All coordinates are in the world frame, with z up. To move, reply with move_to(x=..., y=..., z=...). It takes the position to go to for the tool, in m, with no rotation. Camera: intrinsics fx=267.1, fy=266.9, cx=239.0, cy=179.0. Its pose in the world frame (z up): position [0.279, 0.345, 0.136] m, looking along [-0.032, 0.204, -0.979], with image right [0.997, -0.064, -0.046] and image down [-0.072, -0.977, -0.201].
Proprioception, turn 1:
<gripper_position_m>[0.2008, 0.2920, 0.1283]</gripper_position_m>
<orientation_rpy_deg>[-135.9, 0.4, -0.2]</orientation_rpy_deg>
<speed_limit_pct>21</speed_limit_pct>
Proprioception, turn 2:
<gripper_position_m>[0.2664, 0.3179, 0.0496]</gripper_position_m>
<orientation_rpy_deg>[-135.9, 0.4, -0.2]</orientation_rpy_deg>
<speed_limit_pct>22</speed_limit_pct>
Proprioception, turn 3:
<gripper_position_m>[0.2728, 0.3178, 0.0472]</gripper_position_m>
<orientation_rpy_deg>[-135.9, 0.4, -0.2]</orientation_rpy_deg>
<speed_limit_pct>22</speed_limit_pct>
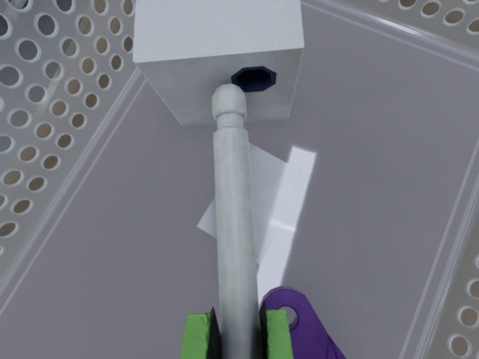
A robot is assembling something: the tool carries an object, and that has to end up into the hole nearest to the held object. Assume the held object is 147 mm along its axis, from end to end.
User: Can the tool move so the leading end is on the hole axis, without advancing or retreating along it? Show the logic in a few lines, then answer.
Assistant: Now at [0.2728, 0.3178, 0.0472]
Move by [0.0095, -0.0003, -0.0034]
x: 0.2728 + 0.0095 = 0.2823
y: 0.3178 - 0.0003 = 0.3175
z: 0.0472 - 0.0034 = 0.0438
So: move_to(x=0.2823, y=0.3175, z=0.0438)
